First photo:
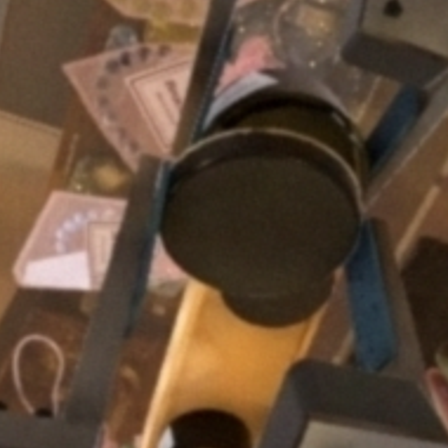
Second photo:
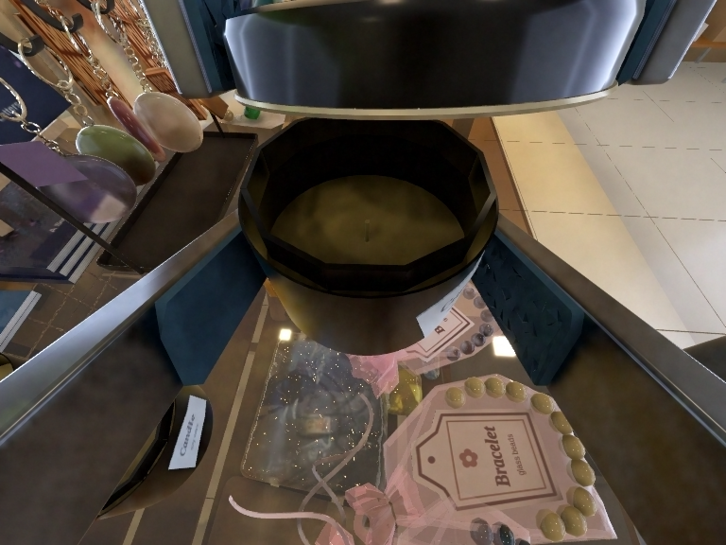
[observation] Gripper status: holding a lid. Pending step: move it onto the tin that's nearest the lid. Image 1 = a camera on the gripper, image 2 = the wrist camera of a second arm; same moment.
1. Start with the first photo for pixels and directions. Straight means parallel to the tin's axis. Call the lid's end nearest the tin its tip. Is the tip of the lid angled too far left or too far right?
Too far right
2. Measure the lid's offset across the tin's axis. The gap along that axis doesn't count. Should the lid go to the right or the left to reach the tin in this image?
The right
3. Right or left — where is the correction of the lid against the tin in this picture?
Right
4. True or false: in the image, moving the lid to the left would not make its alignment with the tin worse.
False
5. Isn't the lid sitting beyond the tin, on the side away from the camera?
Yes
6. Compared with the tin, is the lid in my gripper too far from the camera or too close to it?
It's too far from the camera.
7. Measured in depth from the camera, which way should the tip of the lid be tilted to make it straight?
Away from the camera
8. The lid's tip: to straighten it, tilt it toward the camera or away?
Away, by 16°.
